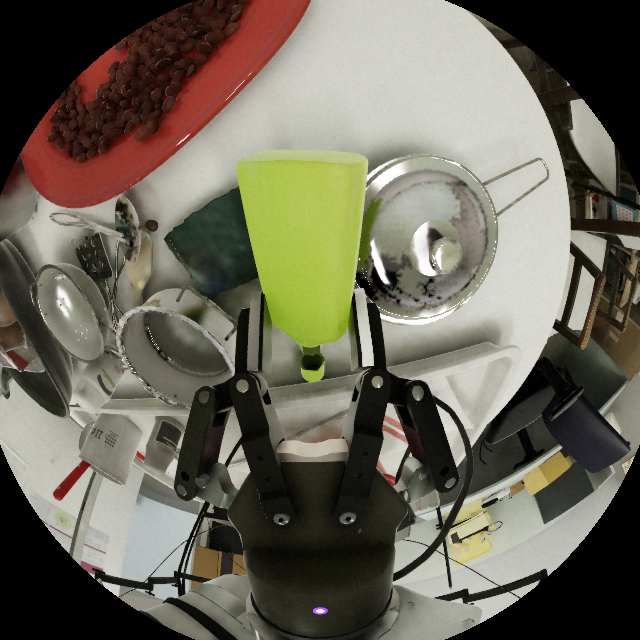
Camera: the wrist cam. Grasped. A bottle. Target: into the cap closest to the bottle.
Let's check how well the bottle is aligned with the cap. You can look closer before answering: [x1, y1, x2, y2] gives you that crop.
[240, 290, 370, 420]
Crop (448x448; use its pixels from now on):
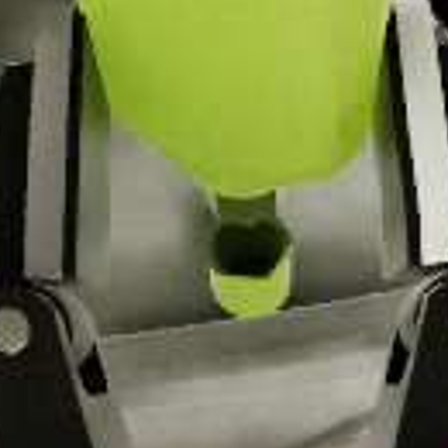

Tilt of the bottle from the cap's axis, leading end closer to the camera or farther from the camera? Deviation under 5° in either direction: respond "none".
Farther

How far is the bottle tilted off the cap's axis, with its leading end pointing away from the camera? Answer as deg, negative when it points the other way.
6

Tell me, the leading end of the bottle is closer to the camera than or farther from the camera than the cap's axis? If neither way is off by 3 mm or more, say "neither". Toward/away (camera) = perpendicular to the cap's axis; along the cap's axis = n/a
Closer

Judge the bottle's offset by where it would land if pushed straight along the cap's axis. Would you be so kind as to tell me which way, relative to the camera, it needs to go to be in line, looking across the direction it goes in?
Away from the camera
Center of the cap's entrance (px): [247, 245]
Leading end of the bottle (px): [244, 193]
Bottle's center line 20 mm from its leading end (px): [239, 128]
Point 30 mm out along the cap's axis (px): [238, 157]
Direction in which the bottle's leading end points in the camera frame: [0.01, 0.62, 0.79]
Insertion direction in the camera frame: [0.03, 0.70, 0.72]
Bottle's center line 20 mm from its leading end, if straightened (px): [237, 118]
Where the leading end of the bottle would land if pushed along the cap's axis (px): [252, 279]
